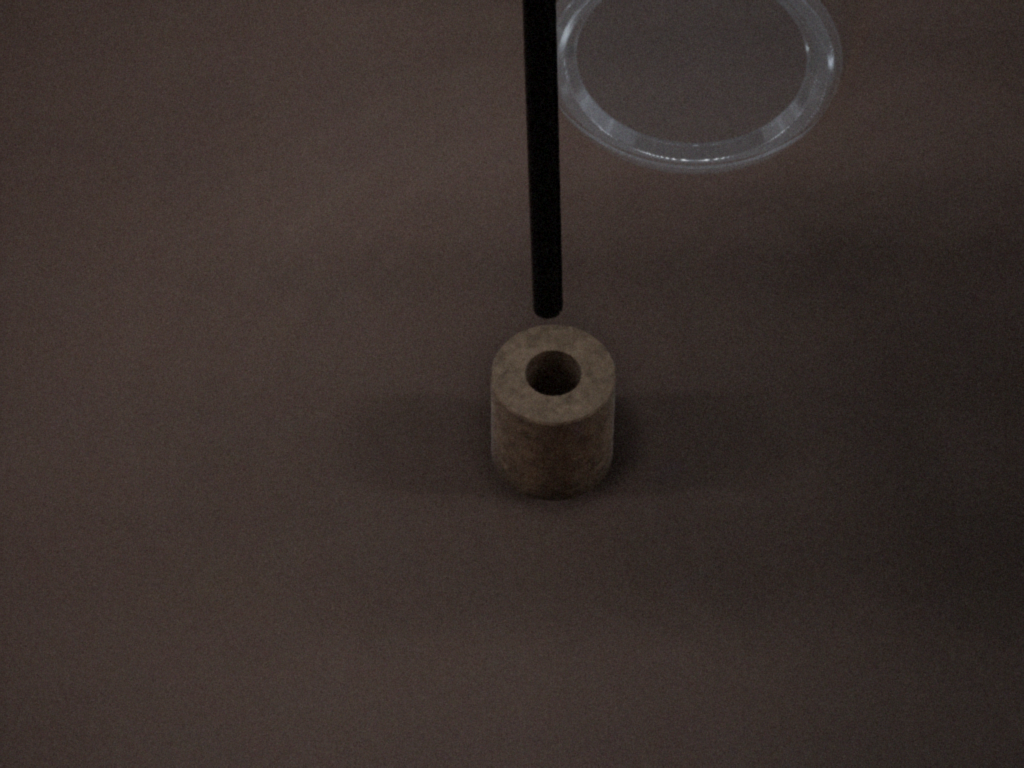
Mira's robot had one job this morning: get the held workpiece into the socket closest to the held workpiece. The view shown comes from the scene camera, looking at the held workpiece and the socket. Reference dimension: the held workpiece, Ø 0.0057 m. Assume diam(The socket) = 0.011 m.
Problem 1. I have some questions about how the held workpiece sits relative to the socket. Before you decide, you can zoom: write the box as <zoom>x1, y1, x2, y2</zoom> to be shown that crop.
<zoom>430, 240, 690, 500</zoom>
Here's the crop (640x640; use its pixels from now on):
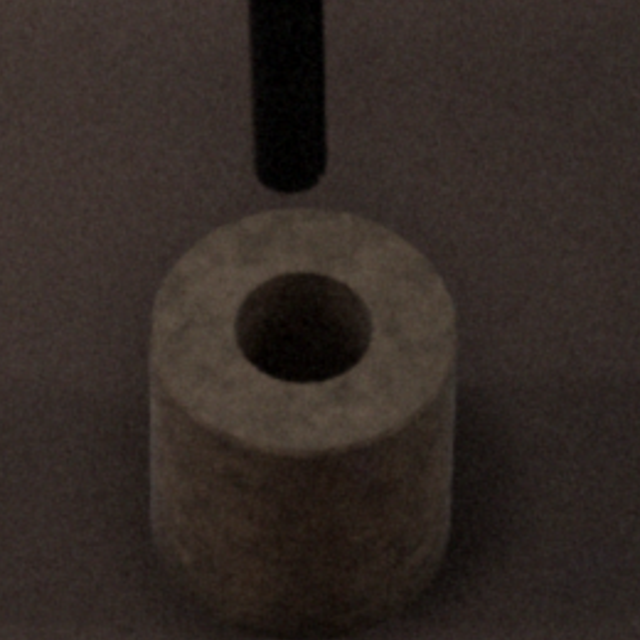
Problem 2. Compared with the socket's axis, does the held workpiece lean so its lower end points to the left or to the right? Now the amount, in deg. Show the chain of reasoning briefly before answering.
Lower end at (289, 165)
10 mm back along its center line: (287, 82)
If it were straight, that would be at (291, 85)
The difference has a component of 3.5 px to the left
At about 12.93 px/mm, that's 3.5 / 12.93 = 0.3 mm
Its top leans asin(0.3 / 10) = 2° that way, so its lower end points to the right
Answer: 2° right
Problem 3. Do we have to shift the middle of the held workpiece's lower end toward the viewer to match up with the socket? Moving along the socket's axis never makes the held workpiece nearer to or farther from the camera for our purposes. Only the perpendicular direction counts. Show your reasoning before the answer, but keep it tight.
Lower end at (289, 165), socket at (303, 327)
Gap along the axis ≈ 15.3 mm
Pushed straight in, it lands at (288, 283)
Its miss has a component of 44.3 px away from the viewer
Scale that way ≈ 10.03 px/mm
Offset = 44.3 / 10.03 = 4.4 mm
Answer: Yes
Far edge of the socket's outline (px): (304, 272)
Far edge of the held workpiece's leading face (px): (290, 136)
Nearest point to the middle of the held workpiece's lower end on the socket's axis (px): (305, 210)
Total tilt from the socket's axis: 2°
